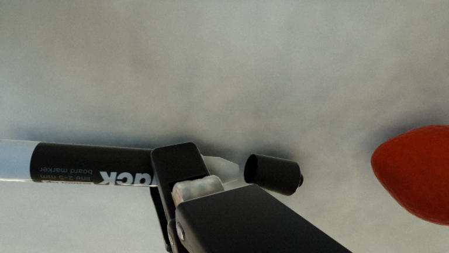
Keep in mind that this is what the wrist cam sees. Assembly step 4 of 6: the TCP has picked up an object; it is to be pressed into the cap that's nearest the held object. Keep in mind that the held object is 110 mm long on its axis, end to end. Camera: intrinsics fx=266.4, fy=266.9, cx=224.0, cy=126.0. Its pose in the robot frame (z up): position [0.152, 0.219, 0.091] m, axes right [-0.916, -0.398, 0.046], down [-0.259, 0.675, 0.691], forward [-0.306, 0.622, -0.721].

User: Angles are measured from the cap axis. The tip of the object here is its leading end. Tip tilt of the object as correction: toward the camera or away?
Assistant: As correction, the tip should be tilted 6° away from the camera.

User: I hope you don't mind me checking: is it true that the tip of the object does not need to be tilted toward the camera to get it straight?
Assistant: Yes

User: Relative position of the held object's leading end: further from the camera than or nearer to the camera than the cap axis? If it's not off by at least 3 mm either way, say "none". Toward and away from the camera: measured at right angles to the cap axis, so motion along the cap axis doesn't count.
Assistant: Further

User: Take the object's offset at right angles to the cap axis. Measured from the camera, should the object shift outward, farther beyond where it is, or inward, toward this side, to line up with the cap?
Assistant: Inward

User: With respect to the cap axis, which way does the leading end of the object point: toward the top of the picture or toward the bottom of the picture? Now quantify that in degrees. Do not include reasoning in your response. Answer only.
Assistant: Up, 10°

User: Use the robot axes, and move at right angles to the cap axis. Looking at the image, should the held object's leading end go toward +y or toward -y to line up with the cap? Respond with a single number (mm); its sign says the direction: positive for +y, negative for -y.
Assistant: -6.6

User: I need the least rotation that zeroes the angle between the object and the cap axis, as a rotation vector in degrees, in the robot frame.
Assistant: [0, 3, -11]

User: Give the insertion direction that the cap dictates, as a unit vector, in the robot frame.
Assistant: [-1.00, 0.00, 0.00]

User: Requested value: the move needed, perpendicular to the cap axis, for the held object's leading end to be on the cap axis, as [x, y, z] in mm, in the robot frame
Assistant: [0.0, -6.6, 1.2]
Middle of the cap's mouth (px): [250, 168]
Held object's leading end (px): [237, 172]
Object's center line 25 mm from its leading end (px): [188, 169]
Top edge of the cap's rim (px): [253, 154]
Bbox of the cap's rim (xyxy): [244, 154, 257, 183]
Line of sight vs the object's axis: 74°
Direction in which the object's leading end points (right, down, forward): [0.97, 0.09, 0.22]
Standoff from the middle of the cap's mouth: 4.3 mm
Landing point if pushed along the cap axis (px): [244, 174]
